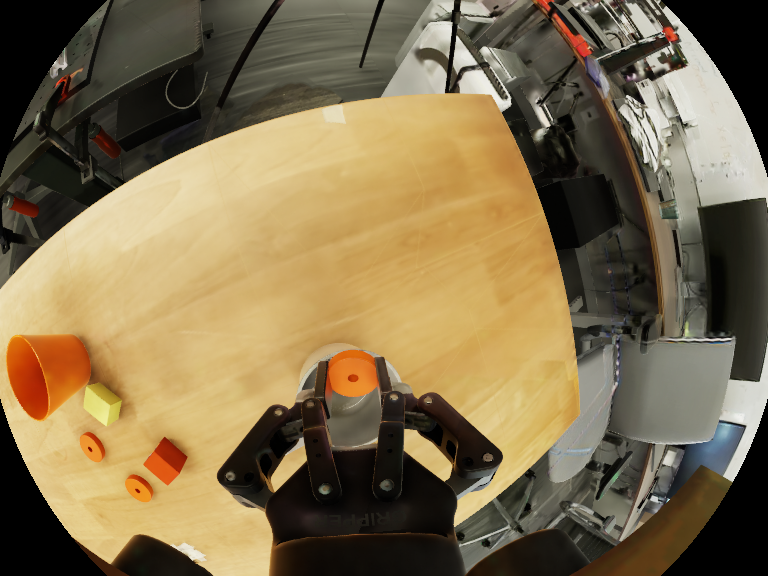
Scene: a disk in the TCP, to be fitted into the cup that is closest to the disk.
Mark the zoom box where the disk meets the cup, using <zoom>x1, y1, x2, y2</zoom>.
<zoom>180, 230, 480, 530</zoom>
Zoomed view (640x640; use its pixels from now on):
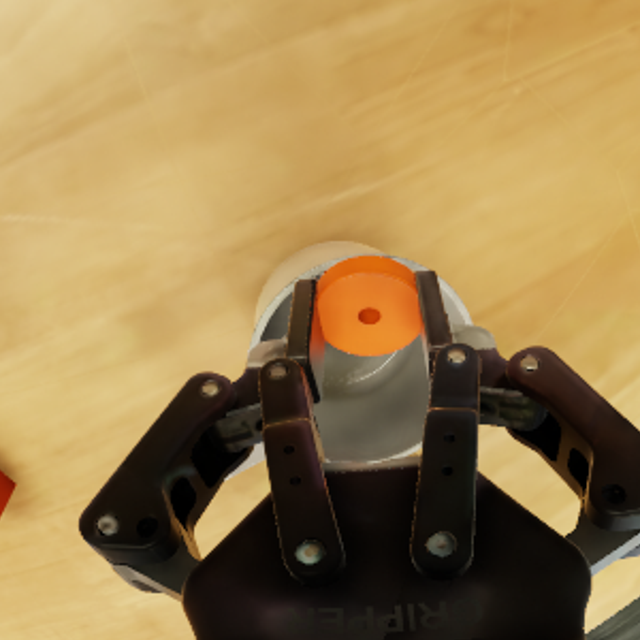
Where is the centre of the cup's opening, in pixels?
(367, 369)
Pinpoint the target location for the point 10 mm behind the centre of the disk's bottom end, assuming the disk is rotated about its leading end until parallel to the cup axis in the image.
(376, 306)
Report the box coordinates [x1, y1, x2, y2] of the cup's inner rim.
[255, 262, 471, 462]
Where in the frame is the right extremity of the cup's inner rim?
(471, 355)
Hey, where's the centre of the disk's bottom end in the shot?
(369, 298)
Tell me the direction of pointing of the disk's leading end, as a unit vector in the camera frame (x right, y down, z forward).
[-0.11, -0.39, 0.92]
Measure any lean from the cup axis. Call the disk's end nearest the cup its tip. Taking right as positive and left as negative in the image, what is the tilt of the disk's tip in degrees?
12°
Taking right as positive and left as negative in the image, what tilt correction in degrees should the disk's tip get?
-12°
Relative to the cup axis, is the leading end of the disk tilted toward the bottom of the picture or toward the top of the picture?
Up
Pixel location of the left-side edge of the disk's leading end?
(314, 294)
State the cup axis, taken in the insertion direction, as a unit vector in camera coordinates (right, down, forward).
[-0.34, 0.01, 0.94]
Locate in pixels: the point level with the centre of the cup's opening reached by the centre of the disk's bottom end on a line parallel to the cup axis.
(363, 291)
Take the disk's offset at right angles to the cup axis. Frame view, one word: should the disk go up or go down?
down
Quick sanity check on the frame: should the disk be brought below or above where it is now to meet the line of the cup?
Below
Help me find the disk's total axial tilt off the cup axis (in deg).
26 degrees
